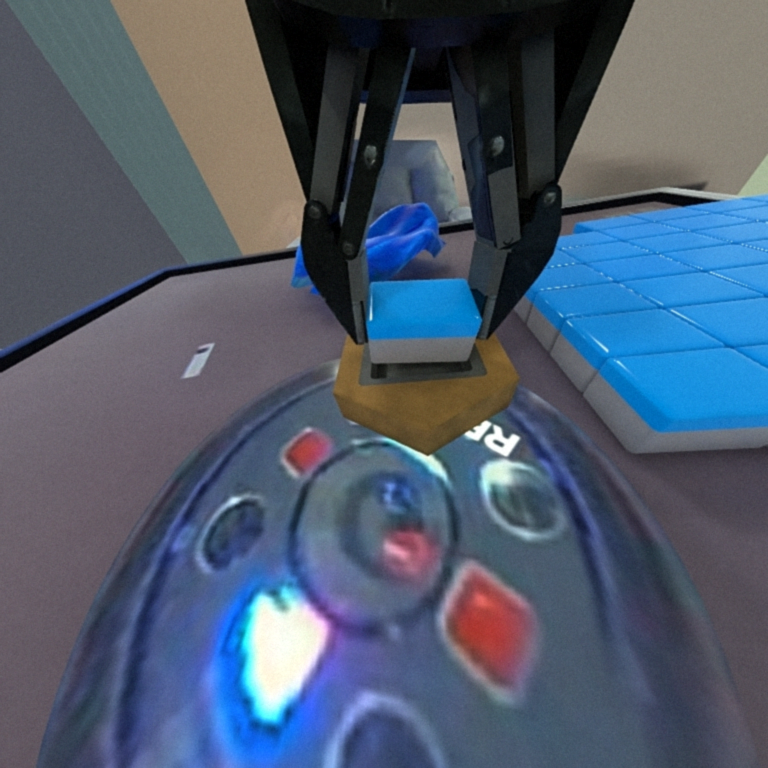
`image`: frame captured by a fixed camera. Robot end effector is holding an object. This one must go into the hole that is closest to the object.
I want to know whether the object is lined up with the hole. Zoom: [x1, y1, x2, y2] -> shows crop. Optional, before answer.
[320, 230, 520, 430]
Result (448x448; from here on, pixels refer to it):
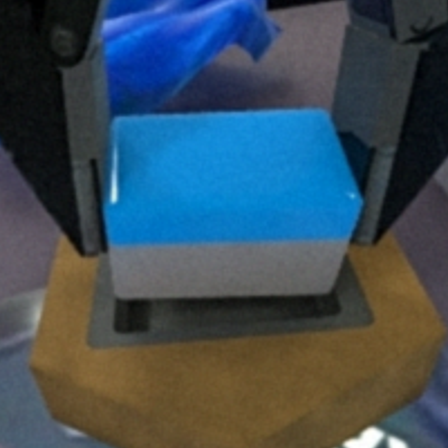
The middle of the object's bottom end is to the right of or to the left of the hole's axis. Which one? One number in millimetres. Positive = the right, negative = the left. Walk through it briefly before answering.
Bottom at [216, 247], hole at [218, 273]
Gap along the axis ≈ 8.6 mm
Pushed straight in, it lands at [218, 273]
Its miss has a component of 0.6 px to the left
Scale that way ≈ 3.76 px/mm
Offset = 0.6 / 3.76 = 0.2 mm
Final answer: -0.2
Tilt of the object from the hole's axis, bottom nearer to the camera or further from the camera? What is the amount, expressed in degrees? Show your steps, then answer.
Bottom at [216, 247]
20 mm back along its center line: [222, 180]
If it were straight, that would be at [213, 174]
The difference has a component of 5.7 px nearer to the camera
At about 2.13 px/mm, that's 5.7 / 2.13 = 2.7 mm
Its back end leans asin(2.7 / 20) = 8° that way, so its bottom points further from the camera
Final answer: 8° further
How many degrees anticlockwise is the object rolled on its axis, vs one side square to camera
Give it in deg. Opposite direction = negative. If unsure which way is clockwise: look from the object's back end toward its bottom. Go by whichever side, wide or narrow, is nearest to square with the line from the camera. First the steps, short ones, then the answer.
Across its bottom, its midline runs from [117, 249] to [317, 244]
Square to the camera, that would run from [118, 240] to [319, 253]
So it's rolled about 8° anticlockwise
Final answer: 8
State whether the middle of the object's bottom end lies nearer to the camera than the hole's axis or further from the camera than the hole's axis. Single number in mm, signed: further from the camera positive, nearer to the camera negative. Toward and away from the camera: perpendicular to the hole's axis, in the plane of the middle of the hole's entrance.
0.0
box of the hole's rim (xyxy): [112, 221, 344, 334]
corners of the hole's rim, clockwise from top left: [121, 241], [309, 221], [344, 315], [112, 334]
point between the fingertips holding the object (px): [221, 229]
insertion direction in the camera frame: [0.14, 0.70, 0.70]
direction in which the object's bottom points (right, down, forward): [0.05, 0.60, 0.80]
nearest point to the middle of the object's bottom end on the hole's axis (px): [217, 247]
